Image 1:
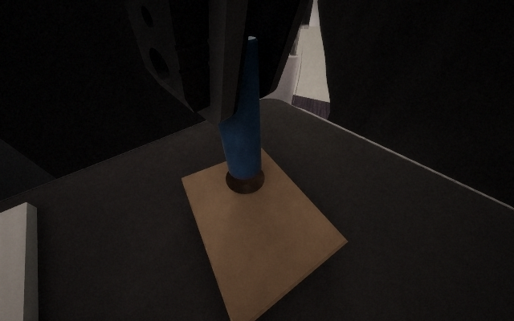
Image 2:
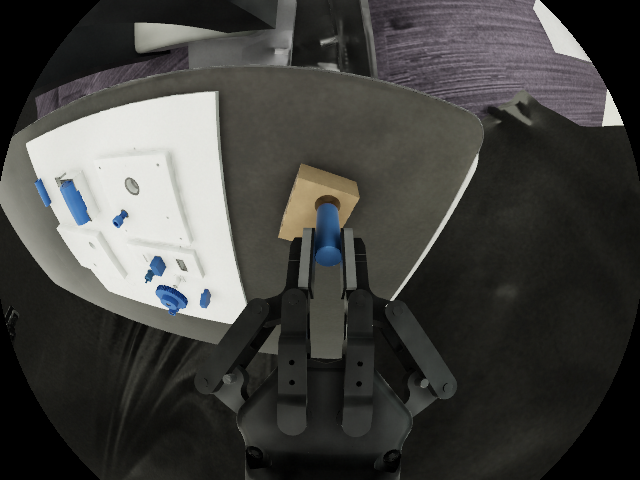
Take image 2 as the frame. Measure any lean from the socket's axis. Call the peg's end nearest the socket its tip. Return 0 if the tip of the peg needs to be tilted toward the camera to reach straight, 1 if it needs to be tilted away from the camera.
0
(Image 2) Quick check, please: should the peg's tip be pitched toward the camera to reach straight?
Yes
